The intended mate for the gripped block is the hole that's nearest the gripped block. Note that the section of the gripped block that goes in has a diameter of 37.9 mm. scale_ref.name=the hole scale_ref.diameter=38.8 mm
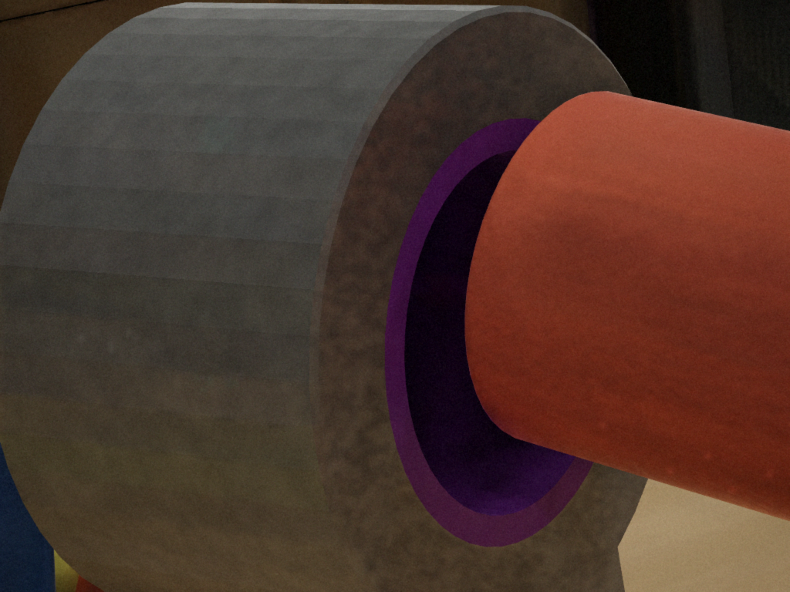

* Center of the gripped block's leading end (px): (566, 266)
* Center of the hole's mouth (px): (513, 332)
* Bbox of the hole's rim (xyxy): [404, 149, 611, 515]
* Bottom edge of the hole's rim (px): (498, 518)
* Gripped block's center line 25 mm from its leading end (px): (776, 321)
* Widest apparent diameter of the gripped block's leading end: 359 px
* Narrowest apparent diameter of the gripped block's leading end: 184 px
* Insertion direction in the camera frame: [-0.81, -0.06, 0.59]
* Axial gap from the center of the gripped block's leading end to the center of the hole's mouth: 0.0050 m
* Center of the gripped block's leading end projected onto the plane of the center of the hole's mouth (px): (526, 263)
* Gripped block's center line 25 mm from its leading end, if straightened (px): (778, 281)

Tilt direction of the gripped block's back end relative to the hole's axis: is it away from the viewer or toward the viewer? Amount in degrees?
Away, 2°

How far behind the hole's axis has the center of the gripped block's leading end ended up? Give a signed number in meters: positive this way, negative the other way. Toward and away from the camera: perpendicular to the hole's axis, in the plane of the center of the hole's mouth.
+0.0015

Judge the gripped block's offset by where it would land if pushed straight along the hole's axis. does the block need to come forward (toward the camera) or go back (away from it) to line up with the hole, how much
forward, 1.5 mm
